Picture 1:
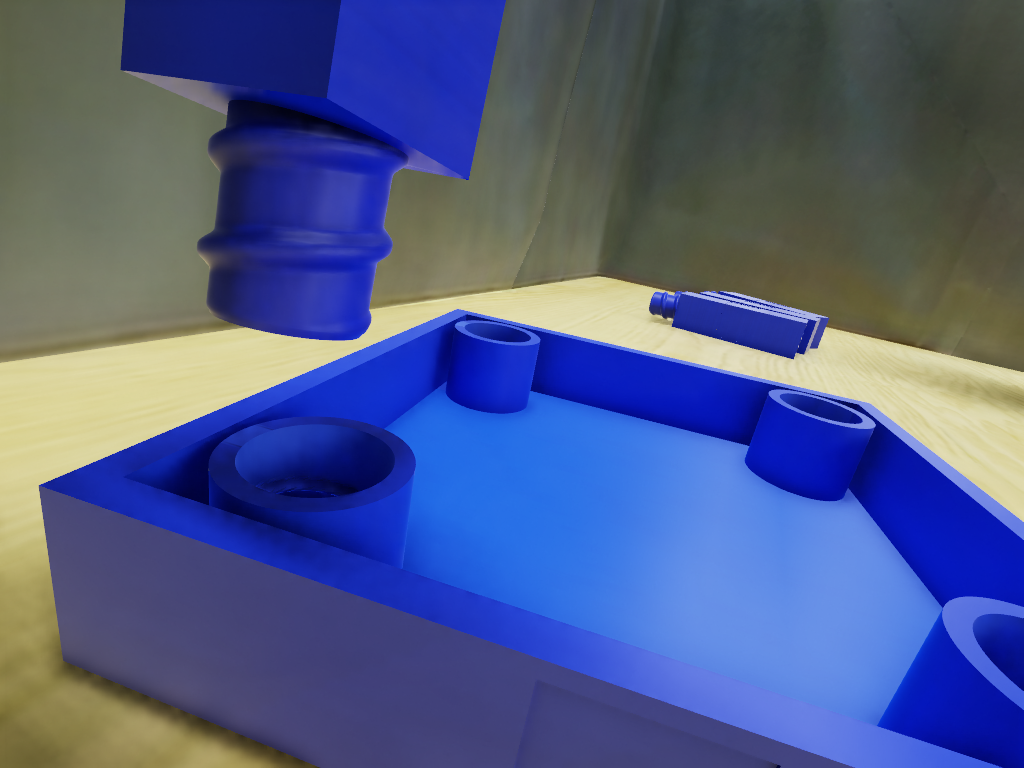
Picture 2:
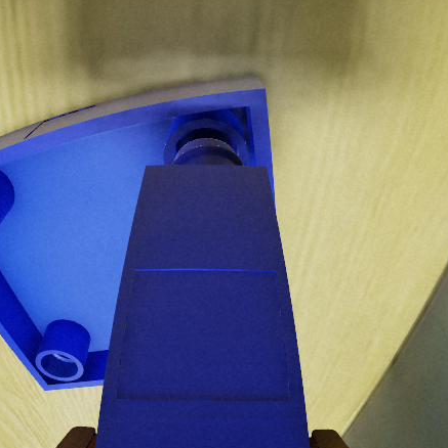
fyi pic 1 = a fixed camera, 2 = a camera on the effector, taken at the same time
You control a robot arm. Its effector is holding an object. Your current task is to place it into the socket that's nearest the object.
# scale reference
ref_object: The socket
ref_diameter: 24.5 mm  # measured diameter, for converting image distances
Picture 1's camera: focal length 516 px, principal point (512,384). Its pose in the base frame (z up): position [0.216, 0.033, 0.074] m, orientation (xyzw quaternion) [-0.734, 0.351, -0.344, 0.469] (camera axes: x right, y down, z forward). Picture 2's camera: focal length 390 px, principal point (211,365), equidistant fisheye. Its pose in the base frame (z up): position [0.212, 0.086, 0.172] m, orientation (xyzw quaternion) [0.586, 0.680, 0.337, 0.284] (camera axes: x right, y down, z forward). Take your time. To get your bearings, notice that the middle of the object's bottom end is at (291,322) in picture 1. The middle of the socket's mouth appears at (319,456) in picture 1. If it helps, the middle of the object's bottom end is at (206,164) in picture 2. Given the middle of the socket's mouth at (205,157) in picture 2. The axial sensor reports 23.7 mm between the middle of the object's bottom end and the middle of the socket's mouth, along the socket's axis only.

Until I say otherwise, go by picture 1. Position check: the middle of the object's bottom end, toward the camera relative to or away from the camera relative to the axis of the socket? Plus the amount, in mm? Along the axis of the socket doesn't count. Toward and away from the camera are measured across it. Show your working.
Picture 1: leading end at (291,322), socket at (319,456)
Picture 2: leading end at (206,164), socket at (205,157)
Let g be the gap along the axis, d the offset away from picture 1's camera, and s the offset to the right in picture 1
s ≈ -4.9 mm
In picture 1 it looks 18.3 mm out along the axis: 0.88 g + 0.48 d + 0.01 s = 18.3
In picture 2 it looks 0.1 mm across the axis (right is positive): 0.69 d - 0.73 s = 0.1
Solving: g = 23.6 mm, d = -5.0 mm
Answer: toward, 5.0 mm
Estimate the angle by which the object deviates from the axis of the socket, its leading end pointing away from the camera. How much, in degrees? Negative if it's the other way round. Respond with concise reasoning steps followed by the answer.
If it were straight, the object would be seen about 75° from end-on
It's seen about 80° from end-on
Its rear end leans 80 - 75 = 5° away from the camera, so its leading end points toward the camera
Answer: -5
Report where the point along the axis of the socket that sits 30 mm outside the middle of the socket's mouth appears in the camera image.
(330,275)
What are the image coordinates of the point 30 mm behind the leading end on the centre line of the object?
(325,91)
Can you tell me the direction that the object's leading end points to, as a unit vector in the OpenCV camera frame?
[-0.23, 0.95, 0.20]
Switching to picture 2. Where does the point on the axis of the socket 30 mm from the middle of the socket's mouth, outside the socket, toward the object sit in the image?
(205,192)
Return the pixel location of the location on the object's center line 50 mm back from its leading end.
(204,278)
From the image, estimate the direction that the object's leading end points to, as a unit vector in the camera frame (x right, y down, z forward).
[0.00, -0.87, 0.50]
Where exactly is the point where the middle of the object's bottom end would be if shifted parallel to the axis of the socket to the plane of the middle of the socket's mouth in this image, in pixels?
(206,140)
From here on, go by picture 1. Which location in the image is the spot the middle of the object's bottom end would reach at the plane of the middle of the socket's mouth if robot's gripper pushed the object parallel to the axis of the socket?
(285,472)
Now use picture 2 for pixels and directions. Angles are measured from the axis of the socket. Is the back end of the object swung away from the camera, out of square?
Yes
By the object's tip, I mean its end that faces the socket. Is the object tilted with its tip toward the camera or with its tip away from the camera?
It's tilted 8° with its tip toward the camera.
